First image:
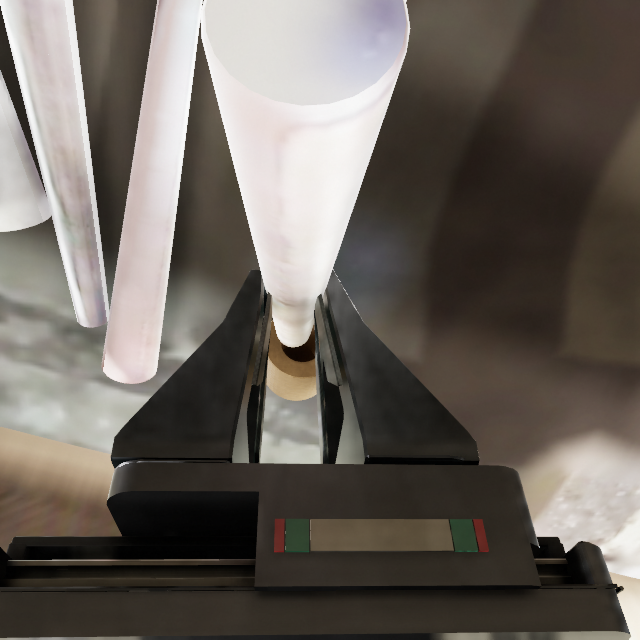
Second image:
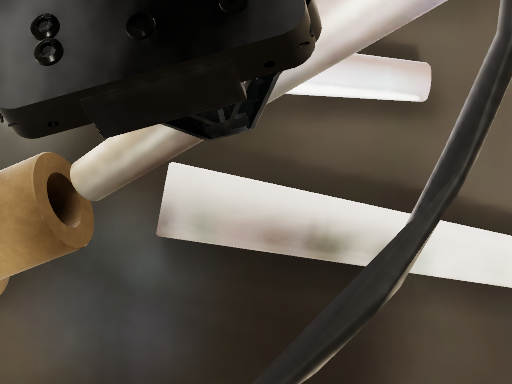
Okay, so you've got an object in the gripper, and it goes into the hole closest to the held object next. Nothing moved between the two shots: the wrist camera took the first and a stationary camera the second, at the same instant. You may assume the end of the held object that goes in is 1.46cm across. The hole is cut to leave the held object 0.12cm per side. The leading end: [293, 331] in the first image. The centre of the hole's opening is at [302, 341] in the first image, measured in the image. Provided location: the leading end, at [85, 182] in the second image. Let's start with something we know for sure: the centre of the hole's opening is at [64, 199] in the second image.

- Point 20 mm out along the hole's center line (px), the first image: [306, 321]
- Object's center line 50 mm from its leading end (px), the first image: [294, 295]
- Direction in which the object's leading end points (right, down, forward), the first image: [-0.05, 0.23, 0.97]
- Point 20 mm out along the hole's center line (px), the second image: [121, 176]
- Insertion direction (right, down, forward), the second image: [-0.87, 0.33, 0.38]
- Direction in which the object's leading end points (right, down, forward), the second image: [-0.75, 0.44, 0.49]
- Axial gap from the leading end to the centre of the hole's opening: 6.6 mm
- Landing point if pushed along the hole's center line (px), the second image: [66, 189]
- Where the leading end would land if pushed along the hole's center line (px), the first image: [292, 337]
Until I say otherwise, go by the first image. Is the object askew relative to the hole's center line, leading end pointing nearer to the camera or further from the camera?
Further
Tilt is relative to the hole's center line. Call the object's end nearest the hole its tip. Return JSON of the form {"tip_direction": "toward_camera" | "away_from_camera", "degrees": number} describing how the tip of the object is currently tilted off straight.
{"tip_direction": "away_from_camera", "degrees": 11}
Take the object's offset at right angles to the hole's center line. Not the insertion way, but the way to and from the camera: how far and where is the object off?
1.0 mm too far from the camera
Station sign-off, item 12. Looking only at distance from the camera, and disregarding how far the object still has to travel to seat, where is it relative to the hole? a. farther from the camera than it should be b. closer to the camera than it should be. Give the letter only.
a
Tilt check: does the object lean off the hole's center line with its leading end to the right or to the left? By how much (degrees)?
Right, 2°
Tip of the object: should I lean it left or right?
Left.
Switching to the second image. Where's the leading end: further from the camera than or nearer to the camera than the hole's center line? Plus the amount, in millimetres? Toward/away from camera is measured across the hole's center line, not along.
Further, 3.5 mm
